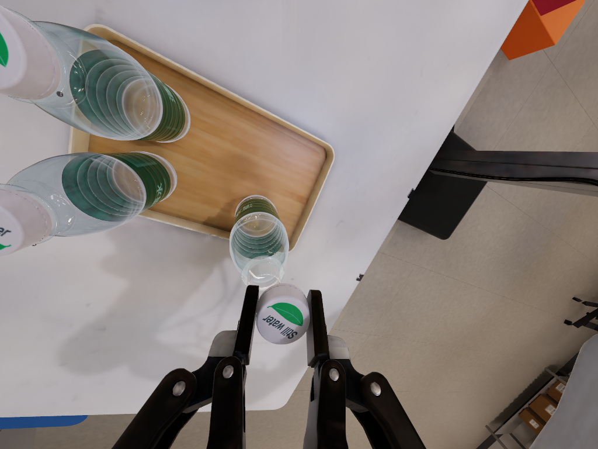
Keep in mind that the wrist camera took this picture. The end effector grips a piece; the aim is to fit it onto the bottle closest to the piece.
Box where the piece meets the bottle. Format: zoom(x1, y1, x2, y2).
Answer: zoom(230, 250, 340, 360)
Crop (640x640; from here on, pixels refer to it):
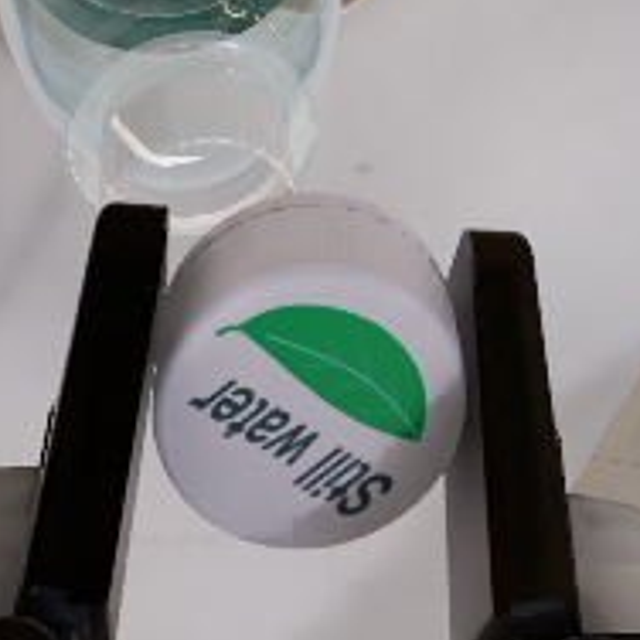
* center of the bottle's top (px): (202, 219)
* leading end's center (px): (307, 326)
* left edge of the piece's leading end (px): (162, 352)
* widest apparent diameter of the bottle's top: 207 px
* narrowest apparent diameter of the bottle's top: 162 px
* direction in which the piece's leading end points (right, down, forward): [-0.11, -0.16, 0.98]
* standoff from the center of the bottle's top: 19 mm
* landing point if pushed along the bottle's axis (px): (284, 217)
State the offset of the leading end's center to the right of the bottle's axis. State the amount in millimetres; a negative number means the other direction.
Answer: +10
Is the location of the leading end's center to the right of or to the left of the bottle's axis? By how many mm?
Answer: right, 10 mm
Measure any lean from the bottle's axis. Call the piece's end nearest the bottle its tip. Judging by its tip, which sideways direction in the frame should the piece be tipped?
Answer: Left
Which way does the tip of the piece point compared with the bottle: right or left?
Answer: Right
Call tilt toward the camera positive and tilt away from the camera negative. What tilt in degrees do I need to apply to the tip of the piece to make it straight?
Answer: +12.8°
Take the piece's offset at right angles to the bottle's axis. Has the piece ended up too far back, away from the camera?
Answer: Yes
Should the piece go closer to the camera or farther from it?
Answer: Closer
